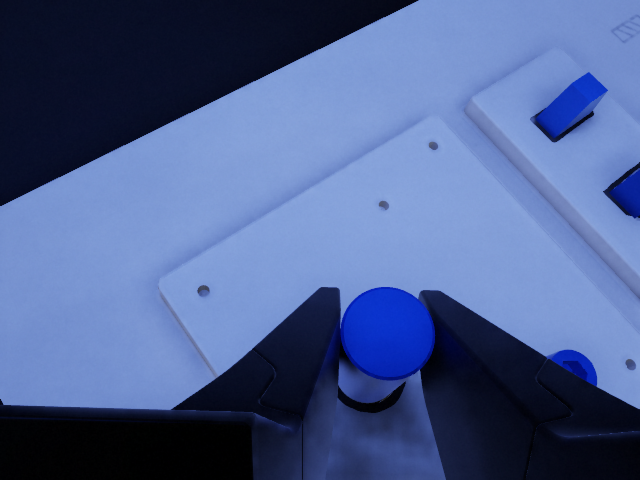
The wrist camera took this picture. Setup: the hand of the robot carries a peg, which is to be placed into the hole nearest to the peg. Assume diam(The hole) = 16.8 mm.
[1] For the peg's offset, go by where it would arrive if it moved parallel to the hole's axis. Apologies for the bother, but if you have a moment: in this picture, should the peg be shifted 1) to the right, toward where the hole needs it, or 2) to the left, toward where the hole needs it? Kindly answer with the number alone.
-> 1

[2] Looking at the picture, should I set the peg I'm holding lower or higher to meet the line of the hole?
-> higher

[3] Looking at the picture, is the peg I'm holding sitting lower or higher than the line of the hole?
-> lower

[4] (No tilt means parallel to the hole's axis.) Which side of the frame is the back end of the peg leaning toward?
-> Left

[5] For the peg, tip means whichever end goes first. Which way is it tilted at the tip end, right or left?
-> right

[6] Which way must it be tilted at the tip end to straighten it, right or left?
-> left

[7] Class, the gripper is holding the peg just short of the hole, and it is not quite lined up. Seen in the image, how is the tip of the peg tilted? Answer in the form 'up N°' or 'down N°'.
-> up 3°

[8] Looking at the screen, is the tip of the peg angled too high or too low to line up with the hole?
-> Too high
